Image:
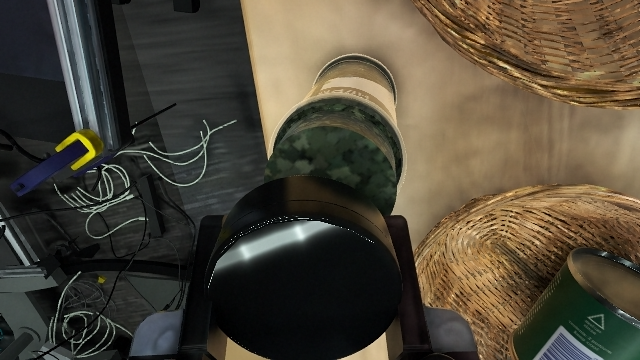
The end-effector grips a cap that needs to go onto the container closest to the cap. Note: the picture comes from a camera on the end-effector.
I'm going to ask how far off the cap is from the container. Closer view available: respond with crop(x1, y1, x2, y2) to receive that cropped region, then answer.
crop(100, 30, 430, 360)
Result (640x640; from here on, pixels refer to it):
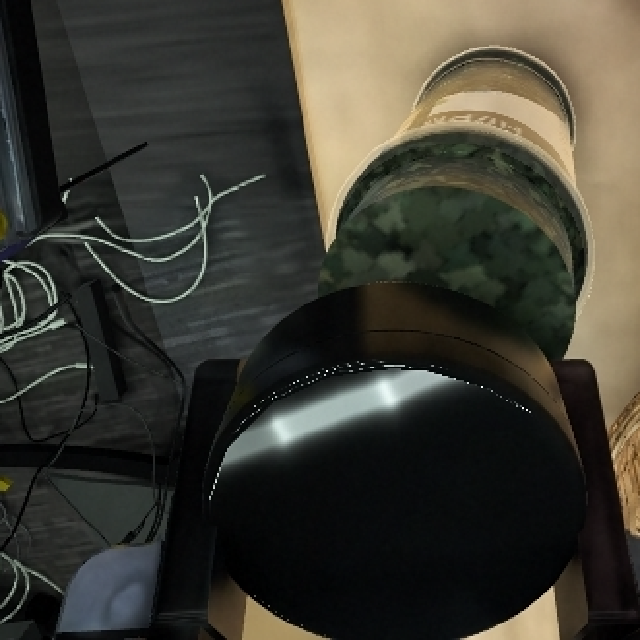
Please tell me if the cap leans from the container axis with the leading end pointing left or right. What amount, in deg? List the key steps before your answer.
Leading end at (398, 428)
10 mm back along its center line: (396, 472)
If it were straight, that would be at (385, 471)
The difference has a component of 11.0 px right
At about 7.16 px/mm, that's 11.0 / 7.16 = 1.5 mm
Its back end leans asin(1.5 / 10) = 9° that way, so its leading end points left
So: 9° left
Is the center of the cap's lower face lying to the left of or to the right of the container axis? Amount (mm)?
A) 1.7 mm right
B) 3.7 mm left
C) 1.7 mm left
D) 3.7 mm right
C
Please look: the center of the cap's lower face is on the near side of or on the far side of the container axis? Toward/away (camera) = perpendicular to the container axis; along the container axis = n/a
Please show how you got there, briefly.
Leading end at (398, 428), container at (443, 310)
Gap along the axis ≈ 13.5 mm
Pushed straight on, it lands at (413, 379)
Its miss has a component of 74.4 px to the far side
Scale that way ≈ 5.2 px/mm
Offset = 74.4 / 5.2 = 14.3 mm
So: far side
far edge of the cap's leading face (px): (366, 545)
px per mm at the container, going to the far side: 5.5
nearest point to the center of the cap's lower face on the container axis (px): (431, 354)
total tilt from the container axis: 9°
